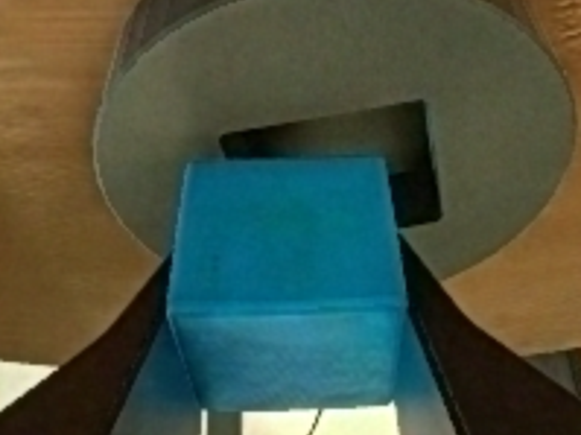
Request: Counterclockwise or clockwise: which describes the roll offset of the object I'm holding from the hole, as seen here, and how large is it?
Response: Clockwise, 10.3°.
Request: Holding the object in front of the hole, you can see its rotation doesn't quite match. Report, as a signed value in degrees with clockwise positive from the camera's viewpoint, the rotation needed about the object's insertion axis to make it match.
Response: -10.3 degrees
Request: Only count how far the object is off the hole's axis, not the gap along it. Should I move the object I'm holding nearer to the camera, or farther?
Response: I should move it farther.
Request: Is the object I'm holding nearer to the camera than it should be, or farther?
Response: It's nearer than it should be.
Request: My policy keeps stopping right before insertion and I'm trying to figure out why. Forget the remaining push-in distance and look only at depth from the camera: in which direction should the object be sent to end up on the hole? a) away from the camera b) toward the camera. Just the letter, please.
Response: a
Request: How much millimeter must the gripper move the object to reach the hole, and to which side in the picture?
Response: 8.7 mm to the right
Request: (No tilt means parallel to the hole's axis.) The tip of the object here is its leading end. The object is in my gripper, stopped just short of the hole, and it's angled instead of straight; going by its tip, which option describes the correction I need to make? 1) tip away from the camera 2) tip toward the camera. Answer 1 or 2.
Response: 2
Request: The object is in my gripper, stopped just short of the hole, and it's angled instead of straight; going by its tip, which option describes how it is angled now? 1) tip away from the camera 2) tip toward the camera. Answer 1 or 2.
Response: 1
